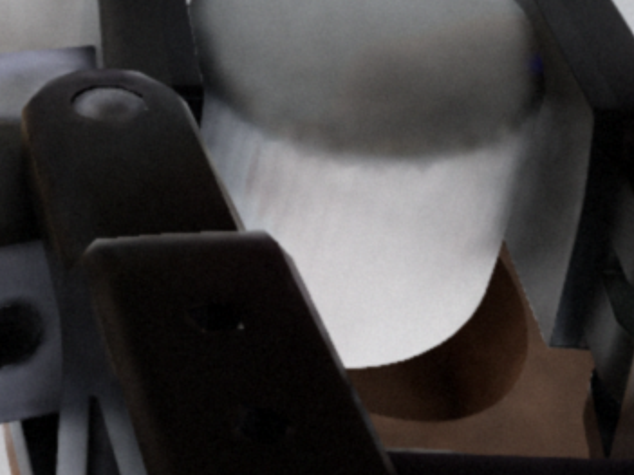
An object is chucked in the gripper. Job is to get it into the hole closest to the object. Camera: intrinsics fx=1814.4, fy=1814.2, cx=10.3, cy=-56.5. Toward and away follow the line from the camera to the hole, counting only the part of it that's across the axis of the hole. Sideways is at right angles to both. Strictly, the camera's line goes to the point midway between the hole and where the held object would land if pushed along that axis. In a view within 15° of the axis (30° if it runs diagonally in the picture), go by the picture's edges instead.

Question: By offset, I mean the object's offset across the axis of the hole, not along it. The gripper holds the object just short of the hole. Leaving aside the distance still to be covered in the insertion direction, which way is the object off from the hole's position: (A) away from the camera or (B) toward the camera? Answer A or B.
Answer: B
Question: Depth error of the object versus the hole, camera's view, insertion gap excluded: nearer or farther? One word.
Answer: nearer
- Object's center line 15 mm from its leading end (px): (340, 106)
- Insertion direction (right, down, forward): [-0.27, 0.77, 0.57]
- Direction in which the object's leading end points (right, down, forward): [-0.03, 0.80, 0.60]
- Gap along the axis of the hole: 4.5 mm
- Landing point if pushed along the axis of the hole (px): (299, 264)
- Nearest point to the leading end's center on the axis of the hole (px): (384, 241)
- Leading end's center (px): (317, 231)
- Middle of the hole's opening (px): (365, 274)
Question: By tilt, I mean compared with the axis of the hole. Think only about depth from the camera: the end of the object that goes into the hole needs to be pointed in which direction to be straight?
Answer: Toward the camera
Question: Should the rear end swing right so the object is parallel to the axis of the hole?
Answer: Yes
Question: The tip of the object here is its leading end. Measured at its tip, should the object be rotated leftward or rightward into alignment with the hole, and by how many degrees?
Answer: Leftward, 12.0°
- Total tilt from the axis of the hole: 13.8°
